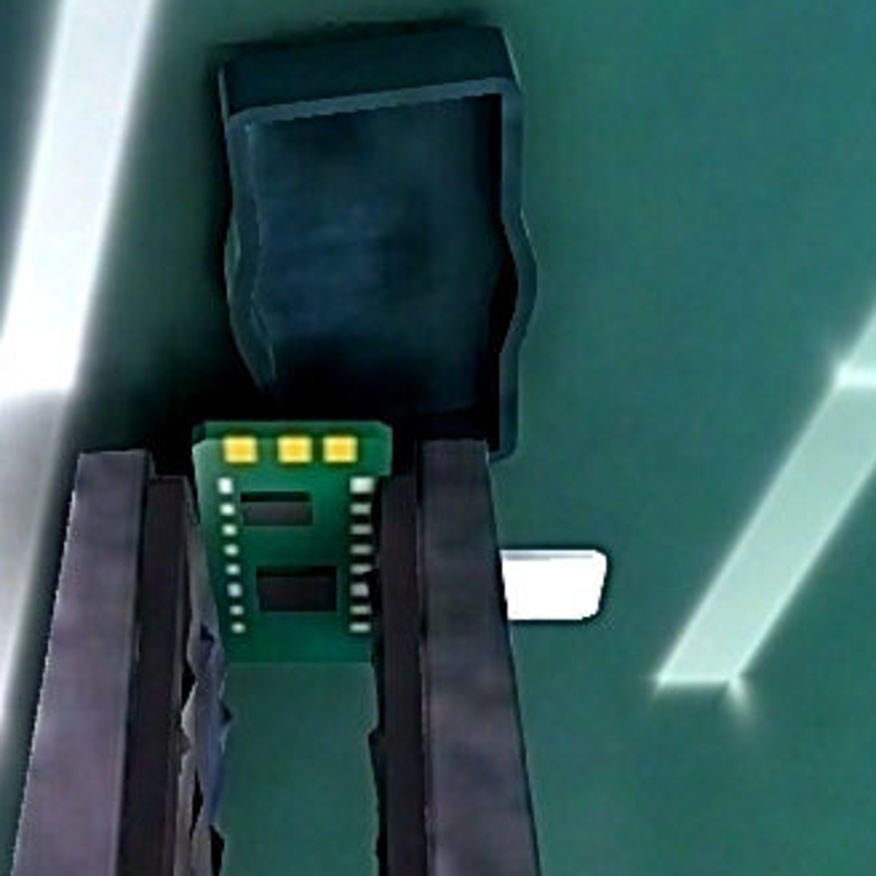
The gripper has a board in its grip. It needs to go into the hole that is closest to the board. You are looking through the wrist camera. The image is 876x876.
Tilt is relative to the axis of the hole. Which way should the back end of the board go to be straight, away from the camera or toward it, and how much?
Toward the camera, 5 degrees.
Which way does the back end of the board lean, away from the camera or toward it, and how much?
Away from the camera, 5 degrees.
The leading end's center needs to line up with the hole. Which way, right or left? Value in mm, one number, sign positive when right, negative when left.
7
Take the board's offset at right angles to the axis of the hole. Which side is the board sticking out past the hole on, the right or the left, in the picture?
left
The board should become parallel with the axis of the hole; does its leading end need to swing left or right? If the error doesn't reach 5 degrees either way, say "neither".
left
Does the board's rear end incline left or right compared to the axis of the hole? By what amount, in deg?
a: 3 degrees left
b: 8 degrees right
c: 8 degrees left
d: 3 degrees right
c
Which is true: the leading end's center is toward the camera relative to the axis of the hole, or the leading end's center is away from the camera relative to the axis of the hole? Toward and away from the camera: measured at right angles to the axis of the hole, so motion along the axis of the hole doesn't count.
away
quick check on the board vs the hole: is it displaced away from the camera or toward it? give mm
away from the camera, 18 mm
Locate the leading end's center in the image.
(296, 542)
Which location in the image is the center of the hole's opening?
(384, 302)
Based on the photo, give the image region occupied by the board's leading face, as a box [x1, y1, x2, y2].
[192, 419, 391, 644]
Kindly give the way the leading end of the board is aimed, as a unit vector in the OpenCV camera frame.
[0.00, -0.73, 0.69]
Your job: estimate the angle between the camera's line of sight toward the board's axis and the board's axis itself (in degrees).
63
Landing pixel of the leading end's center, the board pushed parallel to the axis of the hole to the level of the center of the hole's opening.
(291, 507)
